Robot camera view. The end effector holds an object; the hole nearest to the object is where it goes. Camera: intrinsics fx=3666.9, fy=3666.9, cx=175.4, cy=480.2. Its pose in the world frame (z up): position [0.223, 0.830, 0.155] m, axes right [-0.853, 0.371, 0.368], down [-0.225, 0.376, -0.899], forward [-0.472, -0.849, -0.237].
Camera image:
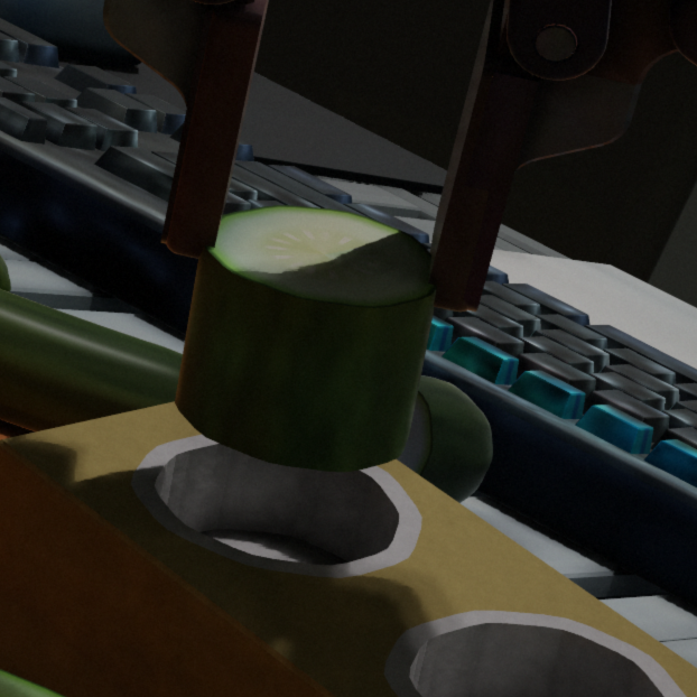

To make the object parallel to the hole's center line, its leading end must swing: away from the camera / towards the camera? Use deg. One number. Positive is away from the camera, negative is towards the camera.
1
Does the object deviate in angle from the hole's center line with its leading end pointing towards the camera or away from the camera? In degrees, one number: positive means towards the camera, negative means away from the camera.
1
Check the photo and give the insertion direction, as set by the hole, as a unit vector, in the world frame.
[-0.28, -0.13, -0.95]
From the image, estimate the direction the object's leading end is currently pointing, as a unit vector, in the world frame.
[-0.28, -0.11, -0.95]
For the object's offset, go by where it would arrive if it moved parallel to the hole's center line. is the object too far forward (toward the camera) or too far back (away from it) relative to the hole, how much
too far forward, 2.7 mm
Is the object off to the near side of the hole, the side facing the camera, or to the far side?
near
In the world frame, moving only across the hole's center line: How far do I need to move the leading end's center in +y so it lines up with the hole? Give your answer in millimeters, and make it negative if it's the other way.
-2.2
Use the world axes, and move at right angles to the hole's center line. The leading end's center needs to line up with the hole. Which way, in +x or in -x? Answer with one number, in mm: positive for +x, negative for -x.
-1.4
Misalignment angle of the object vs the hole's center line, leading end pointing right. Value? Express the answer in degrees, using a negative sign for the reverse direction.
1
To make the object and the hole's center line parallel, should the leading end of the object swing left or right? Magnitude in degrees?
1 degree left
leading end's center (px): [294, 415]
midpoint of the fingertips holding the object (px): [324, 243]
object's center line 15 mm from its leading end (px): [313, 310]
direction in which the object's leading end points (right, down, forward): [-0.15, 0.88, 0.45]
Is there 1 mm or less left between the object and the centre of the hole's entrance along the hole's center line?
no
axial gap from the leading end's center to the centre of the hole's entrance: 14.0 mm
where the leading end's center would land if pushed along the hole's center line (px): [275, 509]
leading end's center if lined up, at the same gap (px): [298, 406]
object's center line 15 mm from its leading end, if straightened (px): [315, 311]
